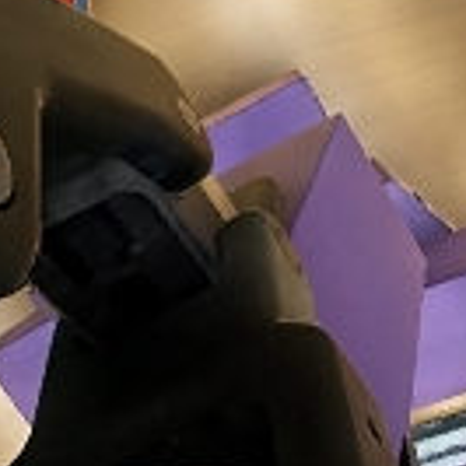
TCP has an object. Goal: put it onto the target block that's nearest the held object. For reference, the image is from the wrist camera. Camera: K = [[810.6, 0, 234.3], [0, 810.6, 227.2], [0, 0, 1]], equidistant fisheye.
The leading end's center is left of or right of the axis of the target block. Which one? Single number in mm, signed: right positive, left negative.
3
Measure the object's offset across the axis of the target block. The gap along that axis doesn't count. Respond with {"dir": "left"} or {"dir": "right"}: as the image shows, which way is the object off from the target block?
{"dir": "right"}
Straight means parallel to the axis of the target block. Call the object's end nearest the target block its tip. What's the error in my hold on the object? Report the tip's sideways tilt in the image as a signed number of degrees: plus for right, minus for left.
14°
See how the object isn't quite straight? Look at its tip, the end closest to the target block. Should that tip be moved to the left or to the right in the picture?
Left
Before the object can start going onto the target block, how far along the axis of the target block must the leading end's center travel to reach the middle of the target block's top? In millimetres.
Unclear when looking along the axis: roughly 72 to 98 mm. A side view would settle it.
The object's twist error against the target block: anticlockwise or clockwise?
The twist error is anticlockwise.
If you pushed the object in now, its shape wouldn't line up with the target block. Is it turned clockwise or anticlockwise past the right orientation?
It's turned anticlockwise past it.
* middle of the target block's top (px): (227, 185)
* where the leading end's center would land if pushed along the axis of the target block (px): (235, 181)
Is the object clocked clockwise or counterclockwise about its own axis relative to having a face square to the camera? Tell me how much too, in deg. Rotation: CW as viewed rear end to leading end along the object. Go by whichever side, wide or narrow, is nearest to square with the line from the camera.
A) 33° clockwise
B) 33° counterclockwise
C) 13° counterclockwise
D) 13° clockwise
A
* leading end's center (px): (233, 258)
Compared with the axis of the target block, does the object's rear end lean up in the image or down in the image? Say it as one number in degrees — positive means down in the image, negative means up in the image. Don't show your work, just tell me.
11
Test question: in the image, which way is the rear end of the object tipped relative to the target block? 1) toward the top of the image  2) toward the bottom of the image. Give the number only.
2
